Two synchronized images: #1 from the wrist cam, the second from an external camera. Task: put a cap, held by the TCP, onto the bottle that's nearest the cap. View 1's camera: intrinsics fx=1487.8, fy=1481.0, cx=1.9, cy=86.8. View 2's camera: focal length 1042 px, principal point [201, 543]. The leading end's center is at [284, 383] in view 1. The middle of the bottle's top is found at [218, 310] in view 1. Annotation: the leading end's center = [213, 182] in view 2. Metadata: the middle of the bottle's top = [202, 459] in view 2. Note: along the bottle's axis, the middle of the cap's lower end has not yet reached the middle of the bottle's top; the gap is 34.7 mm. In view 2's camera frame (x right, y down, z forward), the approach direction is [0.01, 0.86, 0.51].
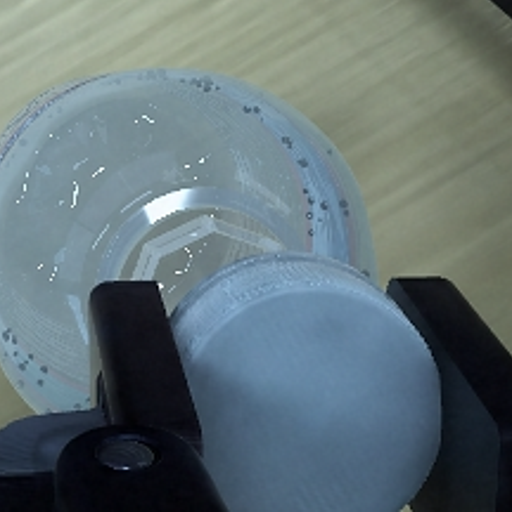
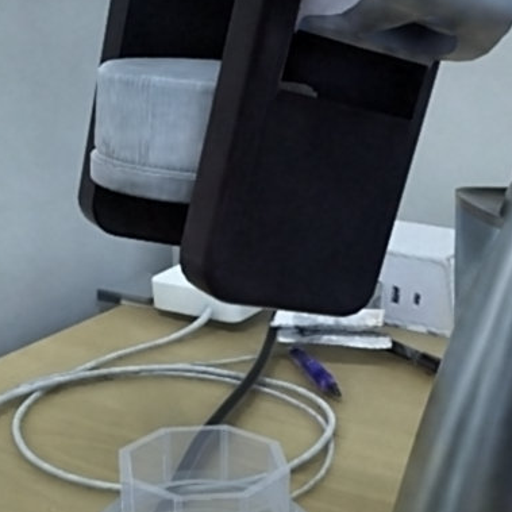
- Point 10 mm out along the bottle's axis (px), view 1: [231, 323]
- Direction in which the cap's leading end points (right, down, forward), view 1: [-0.01, -0.07, 1.00]
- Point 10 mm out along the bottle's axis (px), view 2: [201, 388]
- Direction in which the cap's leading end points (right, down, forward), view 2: [-0.06, 0.88, 0.48]
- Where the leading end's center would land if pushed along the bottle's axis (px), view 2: [214, 451]
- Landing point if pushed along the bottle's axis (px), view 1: [230, 330]
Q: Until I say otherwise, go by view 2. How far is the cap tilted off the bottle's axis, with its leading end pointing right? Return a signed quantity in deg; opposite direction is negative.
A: -4
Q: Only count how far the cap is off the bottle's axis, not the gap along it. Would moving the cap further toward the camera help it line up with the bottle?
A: Yes
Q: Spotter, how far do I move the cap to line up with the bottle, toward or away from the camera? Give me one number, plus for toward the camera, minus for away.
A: +2 mm
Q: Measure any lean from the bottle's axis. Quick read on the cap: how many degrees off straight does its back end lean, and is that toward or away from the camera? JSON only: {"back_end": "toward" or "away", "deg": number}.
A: {"back_end": "away", "deg": 2}
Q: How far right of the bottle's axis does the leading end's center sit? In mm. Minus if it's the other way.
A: 2
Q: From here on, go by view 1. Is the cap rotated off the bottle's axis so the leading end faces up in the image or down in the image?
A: Up
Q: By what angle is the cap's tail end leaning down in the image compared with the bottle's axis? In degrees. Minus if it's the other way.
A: 4
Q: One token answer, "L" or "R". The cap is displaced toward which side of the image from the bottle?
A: R
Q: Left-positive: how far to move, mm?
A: 2 mm
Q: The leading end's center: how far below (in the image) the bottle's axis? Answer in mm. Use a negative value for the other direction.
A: 3
